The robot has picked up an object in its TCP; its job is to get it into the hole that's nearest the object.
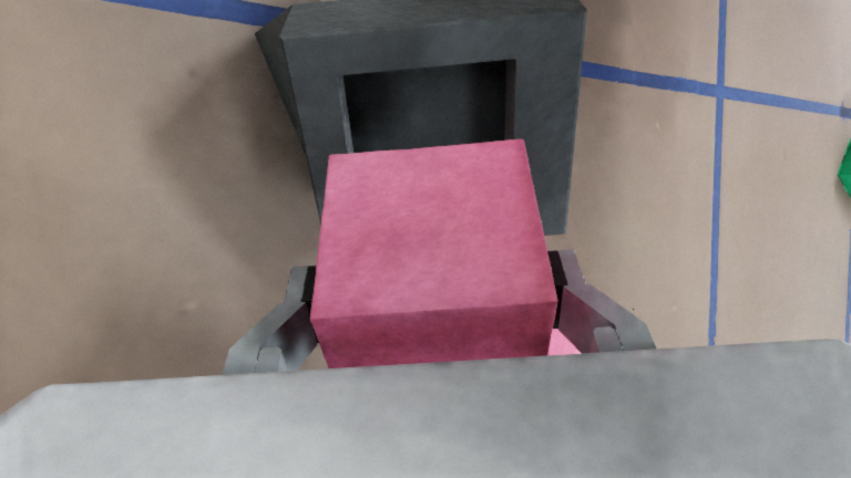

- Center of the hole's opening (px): (430, 148)
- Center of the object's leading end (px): (429, 212)
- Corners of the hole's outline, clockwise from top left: (333, 74), (516, 59), (512, 209), (358, 223)
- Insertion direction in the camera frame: [-0.05, -0.61, 0.79]

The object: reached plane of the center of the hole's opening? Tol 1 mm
No
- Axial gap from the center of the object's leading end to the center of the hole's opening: 35 mm
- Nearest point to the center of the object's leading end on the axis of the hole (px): (436, 199)
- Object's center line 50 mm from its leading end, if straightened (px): (440, 320)
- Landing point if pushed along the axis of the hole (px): (424, 160)

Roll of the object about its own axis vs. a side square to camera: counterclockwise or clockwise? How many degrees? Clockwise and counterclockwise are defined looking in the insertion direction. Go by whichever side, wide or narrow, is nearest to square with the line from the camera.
Counterclockwise, 1°

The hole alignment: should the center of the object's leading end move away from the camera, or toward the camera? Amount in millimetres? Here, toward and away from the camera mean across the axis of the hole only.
Toward, 5 mm

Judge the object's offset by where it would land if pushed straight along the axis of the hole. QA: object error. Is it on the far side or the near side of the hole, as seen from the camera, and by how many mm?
Far side, 5 mm

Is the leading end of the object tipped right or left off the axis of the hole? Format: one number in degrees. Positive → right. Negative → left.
2

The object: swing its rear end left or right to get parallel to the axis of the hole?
Right

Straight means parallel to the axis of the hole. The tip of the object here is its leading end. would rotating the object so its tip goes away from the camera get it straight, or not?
yes

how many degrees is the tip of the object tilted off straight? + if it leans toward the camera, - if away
+12°
